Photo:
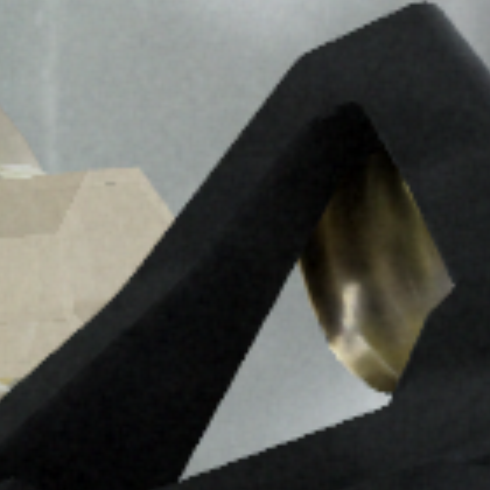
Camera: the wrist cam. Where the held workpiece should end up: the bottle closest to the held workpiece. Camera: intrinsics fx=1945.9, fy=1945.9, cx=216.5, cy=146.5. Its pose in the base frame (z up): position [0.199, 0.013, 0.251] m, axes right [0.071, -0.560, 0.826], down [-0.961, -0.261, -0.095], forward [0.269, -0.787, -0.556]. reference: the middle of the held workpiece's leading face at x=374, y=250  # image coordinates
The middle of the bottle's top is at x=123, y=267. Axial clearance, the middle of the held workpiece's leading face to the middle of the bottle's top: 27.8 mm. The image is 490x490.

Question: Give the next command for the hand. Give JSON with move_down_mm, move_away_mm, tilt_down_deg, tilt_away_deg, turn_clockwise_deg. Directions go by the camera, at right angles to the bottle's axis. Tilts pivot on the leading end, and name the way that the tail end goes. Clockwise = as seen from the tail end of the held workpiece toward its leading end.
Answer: {"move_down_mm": -0.1, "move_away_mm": -0.6, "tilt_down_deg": 7, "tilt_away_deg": 1, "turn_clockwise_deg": 0}

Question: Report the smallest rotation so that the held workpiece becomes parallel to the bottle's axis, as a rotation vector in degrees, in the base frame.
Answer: [3, -7, 0]

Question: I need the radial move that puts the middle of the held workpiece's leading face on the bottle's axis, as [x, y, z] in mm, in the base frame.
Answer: [0.0, 0.6, 0.0]

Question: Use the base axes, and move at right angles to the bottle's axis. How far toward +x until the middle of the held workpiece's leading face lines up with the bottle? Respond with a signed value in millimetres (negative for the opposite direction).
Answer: 0.0
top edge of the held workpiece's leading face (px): x=346, y=108
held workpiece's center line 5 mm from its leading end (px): x=422, y=239
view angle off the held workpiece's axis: 60 degrees
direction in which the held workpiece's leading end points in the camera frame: [-0.80, 0.22, 0.55]
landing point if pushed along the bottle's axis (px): x=127, y=268
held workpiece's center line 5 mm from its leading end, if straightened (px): x=423, y=246
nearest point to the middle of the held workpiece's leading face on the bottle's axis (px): x=370, y=249
